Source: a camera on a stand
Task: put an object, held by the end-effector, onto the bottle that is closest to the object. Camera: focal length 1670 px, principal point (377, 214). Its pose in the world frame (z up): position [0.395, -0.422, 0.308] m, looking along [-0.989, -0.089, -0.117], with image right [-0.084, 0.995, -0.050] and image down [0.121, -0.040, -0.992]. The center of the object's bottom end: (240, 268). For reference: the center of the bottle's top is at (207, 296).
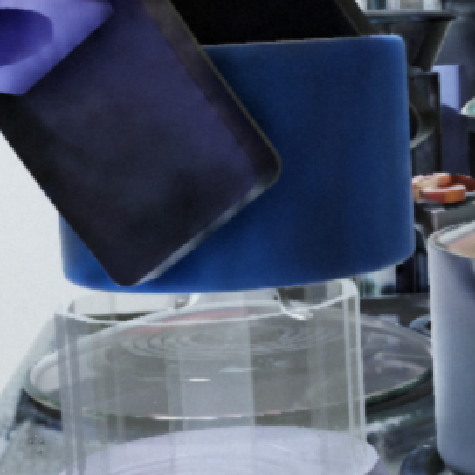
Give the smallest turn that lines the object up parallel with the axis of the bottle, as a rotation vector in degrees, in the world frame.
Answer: [0, 1, 0]

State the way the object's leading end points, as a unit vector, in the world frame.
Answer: [0.01, 0.00, -1.00]

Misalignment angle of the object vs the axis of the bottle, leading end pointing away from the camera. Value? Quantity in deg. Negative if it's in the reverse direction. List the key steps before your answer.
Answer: If it were straight, the object would be seen about 82° from end-on
It's seen about 82° from end-on
Its back end leans 82 - 82 = 0°
Final answer: 0

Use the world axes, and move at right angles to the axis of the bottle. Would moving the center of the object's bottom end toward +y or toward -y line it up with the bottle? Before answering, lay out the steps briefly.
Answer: Move to the right ≈ -4.1 mm, along [-0.18, 0.98, 0.00]
Move further from the camera ≈ -1.1 mm, along [-0.98, -0.18, 0.00]
y: -4.1 × 0.98 + -1.1 × -0.18 = -3.8 mm
Final answer: -y

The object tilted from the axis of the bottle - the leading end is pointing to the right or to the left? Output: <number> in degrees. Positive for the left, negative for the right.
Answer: 0

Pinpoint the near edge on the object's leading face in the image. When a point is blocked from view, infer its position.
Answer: (244, 294)

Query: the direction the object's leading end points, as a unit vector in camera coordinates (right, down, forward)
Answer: [0.05, 0.99, 0.11]

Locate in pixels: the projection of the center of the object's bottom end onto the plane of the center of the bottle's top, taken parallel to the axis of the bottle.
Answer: (242, 292)
